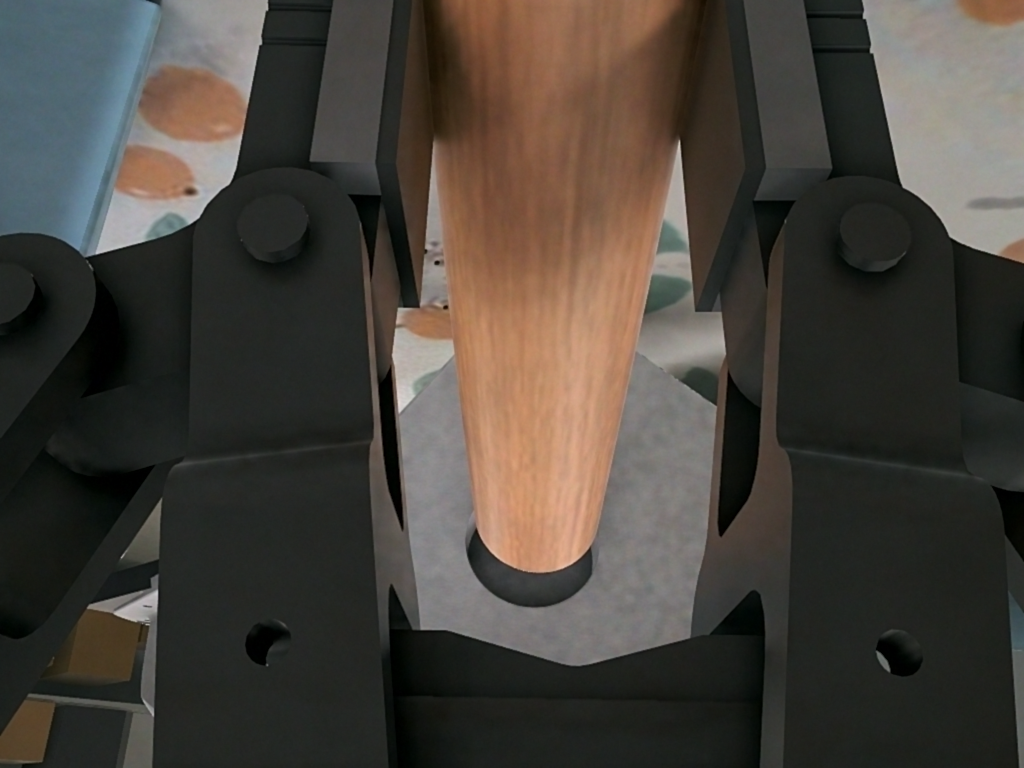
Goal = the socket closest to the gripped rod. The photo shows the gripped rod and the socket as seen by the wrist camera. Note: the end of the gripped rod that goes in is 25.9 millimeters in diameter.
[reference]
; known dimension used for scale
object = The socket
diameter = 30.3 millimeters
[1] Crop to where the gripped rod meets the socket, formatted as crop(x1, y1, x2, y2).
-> crop(240, 210, 710, 680)
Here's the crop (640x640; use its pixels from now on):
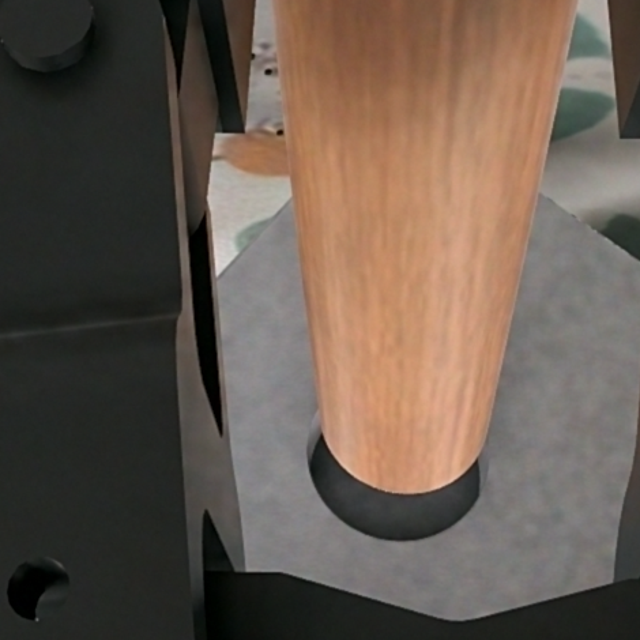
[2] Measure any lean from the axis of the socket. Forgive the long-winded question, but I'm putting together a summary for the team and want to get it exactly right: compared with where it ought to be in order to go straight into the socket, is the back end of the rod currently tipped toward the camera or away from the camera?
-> Away
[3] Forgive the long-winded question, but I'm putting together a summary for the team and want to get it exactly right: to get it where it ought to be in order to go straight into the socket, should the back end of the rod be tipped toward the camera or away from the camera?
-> Toward
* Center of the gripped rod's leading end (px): (404, 414)
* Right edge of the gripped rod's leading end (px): (489, 426)
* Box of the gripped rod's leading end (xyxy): [319, 338, 487, 494]
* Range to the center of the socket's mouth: 22.0 cm
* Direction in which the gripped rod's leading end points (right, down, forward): [0.00, 0.53, 0.85]
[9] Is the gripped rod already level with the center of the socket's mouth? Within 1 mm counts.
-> No
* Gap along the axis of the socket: 21 mm
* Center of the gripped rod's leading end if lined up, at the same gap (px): (403, 413)
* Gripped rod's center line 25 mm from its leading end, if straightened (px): (412, 359)
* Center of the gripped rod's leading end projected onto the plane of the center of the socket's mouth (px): (398, 451)
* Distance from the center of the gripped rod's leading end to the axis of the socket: 0 mm
